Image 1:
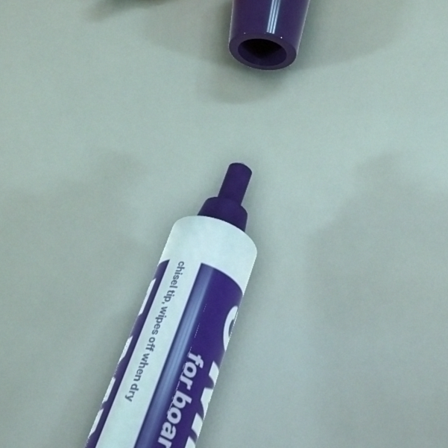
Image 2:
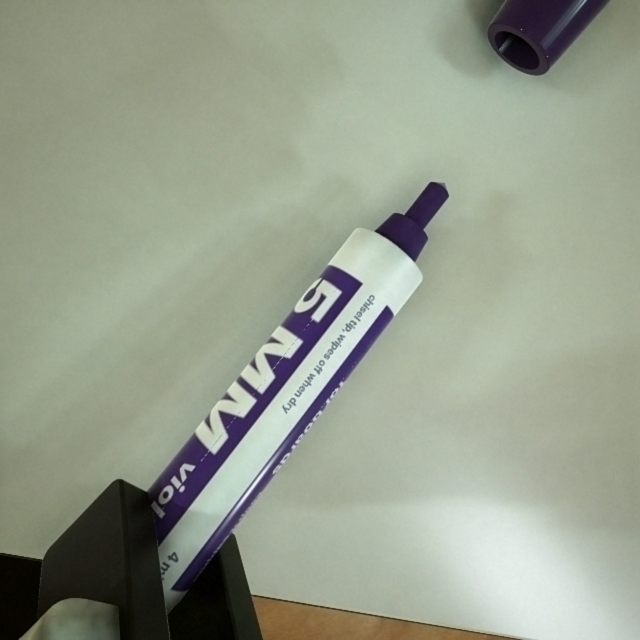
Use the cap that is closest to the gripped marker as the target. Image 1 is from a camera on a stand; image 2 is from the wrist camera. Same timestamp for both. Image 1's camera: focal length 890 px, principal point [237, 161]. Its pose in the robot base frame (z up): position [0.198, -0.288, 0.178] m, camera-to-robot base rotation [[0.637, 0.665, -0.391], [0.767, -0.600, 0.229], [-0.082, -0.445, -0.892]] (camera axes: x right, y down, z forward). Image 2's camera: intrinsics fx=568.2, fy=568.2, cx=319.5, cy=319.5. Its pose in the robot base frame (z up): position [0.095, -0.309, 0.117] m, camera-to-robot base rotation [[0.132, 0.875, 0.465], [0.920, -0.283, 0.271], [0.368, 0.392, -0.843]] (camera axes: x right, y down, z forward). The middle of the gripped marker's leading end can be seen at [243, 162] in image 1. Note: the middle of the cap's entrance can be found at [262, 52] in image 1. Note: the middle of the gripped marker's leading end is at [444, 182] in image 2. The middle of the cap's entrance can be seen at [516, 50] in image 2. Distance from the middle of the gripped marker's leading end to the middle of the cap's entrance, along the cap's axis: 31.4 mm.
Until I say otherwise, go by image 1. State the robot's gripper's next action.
Tilt the gripped marker's back end 8° to the right and 9° away from the viewer, pivoting on its leading end. Shift the gripped marker 7 mm away from the viewer. Then guide it straight in.
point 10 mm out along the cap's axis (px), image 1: [255, 90]
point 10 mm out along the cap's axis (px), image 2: [486, 90]
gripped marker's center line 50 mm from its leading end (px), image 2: [294, 376]
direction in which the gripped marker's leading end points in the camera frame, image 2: [0.61, -0.78, 0.11]
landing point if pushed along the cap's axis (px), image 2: [543, 54]
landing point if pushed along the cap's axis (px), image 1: [264, 34]
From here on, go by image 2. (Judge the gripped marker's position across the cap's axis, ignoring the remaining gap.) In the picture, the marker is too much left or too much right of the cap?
Too much right
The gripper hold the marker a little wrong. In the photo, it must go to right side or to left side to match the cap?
Left side
